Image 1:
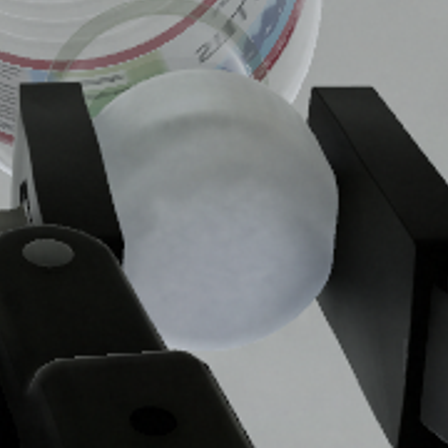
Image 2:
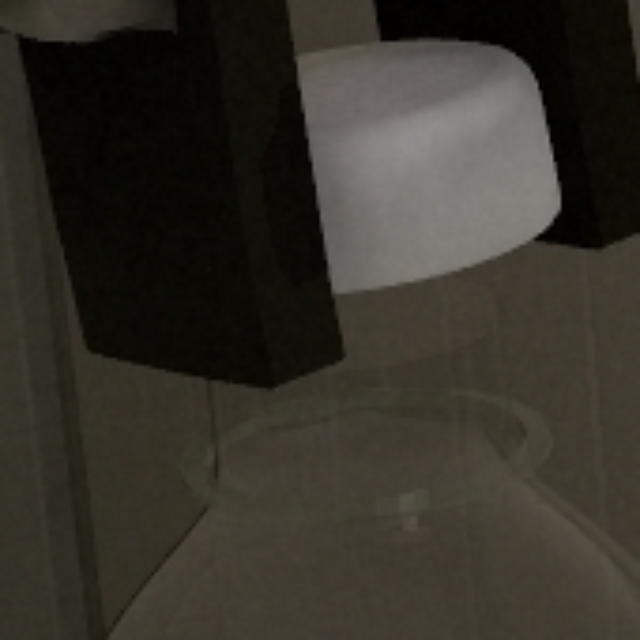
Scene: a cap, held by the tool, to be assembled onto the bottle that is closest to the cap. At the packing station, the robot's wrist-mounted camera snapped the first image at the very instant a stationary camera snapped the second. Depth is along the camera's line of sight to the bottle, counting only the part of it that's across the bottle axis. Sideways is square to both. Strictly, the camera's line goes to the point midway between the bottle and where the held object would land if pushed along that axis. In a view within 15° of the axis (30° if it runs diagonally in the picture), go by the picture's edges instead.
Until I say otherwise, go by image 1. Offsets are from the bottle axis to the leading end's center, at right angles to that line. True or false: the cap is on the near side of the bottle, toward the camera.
False
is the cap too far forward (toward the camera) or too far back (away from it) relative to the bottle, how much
too far back, 1.9 mm
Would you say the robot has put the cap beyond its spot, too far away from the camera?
Yes
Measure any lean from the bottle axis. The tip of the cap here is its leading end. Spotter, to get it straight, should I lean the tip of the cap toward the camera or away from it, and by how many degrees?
Toward the camera, 5°
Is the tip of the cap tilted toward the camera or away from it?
away
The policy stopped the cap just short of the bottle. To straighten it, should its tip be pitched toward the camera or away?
Its tip should be pitched toward the camera.
